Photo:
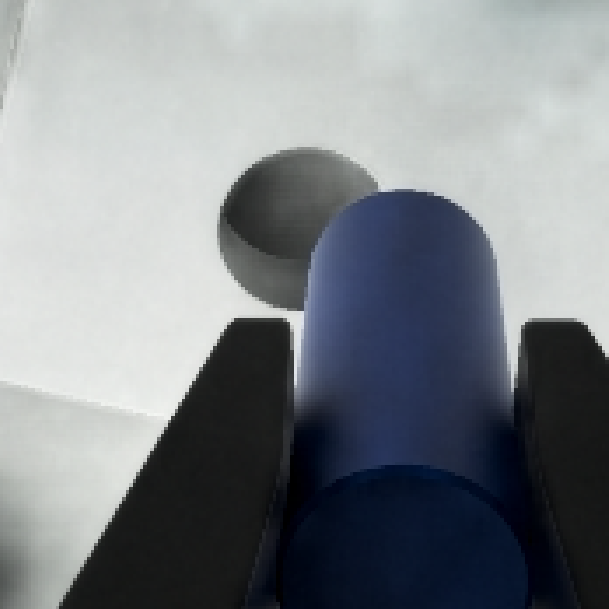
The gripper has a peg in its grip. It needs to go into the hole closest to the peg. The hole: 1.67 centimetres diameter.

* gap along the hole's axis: 21.6 mm
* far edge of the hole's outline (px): (324, 308)
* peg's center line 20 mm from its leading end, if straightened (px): (432, 377)
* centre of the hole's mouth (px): (306, 231)
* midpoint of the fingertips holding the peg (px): (386, 368)
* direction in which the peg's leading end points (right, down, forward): [0.06, -0.44, 0.90]
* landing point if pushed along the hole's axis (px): (378, 190)
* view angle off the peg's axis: 23°
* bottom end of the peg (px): (403, 276)
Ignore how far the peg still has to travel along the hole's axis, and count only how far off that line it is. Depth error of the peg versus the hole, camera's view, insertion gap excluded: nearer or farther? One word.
nearer
